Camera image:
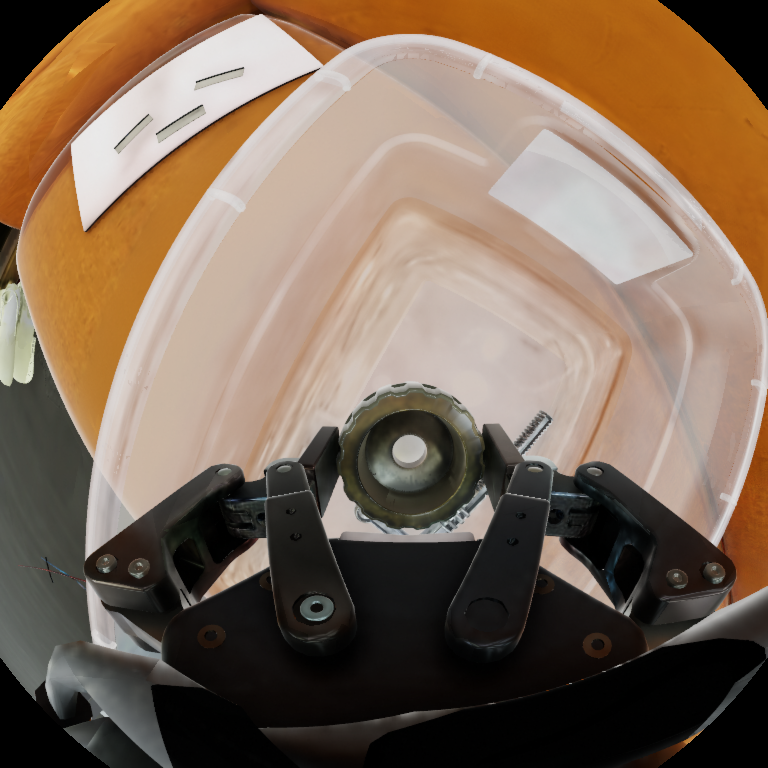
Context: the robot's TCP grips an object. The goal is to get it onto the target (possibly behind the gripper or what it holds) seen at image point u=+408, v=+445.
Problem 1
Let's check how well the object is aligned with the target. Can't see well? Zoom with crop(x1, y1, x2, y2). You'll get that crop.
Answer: crop(270, 330, 480, 540)
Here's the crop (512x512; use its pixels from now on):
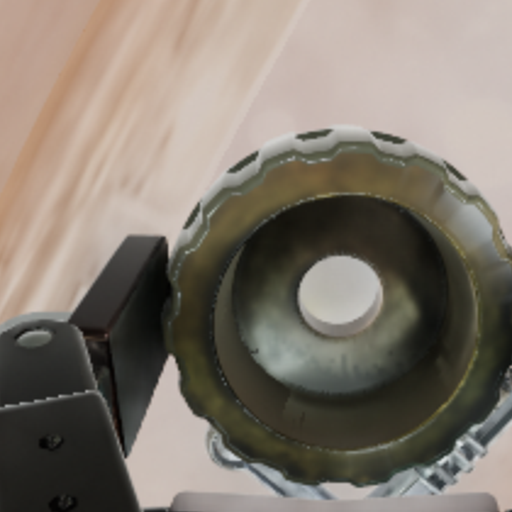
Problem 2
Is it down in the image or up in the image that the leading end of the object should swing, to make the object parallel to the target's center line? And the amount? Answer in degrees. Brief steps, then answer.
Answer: Leading end at (337, 284)
20 mm back along its center line: (343, 312)
If it were straight, that would be at (344, 314)
The difference has a component of 2.0 px up in the image
At about 5.74 px/mm, that's 2.0 / 5.74 = 0.3 mm
Its rear end leans asin(0.3 / 20) = 1° that way, so its leading end points down in the image
=> Up, 1°
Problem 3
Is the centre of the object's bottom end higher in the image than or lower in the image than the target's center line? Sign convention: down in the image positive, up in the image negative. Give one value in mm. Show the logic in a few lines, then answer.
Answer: Leading end at (337, 284), target at (336, 280)
Gap along the axis ≈ 22.8 mm
Pushed straight on, it lands at (332, 258)
Its miss has a component of 21.9 px up in the image
Scale that way ≈ 4.42 px/mm
Offset = 21.9 / 4.42 = 5.0 mm
=> -5.0
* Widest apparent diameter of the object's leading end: 314 px
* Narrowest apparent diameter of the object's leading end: 303 px
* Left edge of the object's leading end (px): (178, 283)
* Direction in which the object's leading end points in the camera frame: [0.02, -0.04, 1.00]
